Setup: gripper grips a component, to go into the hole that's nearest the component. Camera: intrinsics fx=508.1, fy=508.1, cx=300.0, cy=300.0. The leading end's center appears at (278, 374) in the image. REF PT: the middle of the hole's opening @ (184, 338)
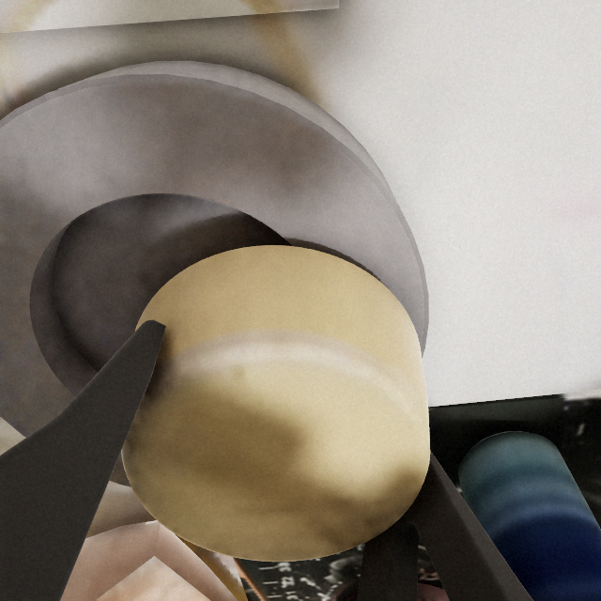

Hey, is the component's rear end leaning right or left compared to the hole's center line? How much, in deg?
Right, 1°

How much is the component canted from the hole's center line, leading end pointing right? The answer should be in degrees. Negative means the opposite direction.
-1

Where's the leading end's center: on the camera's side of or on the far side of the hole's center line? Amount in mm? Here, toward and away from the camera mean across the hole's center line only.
Far side, 3 mm

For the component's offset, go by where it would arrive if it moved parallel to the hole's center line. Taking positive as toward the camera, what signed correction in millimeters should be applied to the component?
+3 mm

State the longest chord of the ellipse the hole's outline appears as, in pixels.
309 px

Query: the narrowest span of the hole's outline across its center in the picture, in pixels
245 px

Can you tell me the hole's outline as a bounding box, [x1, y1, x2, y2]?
[29, 194, 333, 445]

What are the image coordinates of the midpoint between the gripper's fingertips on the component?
(286, 404)

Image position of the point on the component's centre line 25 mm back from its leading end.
(276, 460)

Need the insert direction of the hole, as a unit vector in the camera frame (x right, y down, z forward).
[0.00, -0.51, 0.86]

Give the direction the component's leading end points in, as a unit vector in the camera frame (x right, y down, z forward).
[-0.02, -0.51, 0.86]

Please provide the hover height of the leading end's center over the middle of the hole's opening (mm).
3 mm

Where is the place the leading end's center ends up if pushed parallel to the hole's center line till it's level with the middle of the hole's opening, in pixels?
(278, 366)

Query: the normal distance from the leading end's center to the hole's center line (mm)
22 mm
